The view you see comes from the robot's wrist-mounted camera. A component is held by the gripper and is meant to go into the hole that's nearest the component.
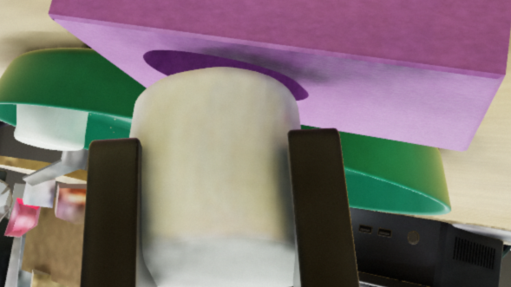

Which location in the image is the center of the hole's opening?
[224, 77]

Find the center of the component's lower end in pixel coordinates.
[217, 102]

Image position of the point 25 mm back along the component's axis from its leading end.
[221, 248]

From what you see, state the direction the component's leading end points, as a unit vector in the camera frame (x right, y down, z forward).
[0.00, -0.84, 0.55]

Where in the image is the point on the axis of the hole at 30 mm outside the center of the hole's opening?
[189, 242]

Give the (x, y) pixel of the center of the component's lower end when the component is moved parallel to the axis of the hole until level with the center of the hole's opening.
[225, 66]

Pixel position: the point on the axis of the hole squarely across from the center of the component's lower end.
[216, 111]

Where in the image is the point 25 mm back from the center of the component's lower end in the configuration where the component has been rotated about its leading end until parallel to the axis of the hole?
[186, 252]

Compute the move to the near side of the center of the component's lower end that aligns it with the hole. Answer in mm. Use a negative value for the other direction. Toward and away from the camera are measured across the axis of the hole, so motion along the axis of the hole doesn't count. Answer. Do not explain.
-9.0

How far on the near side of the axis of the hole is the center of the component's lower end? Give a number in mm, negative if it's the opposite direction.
+9.0

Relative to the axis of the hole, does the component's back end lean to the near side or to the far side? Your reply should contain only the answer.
Near side

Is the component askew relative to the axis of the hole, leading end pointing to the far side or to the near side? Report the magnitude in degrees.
Far side, 19°

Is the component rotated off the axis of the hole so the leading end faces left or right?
Left

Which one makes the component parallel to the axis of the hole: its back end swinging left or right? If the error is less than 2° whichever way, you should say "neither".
Left
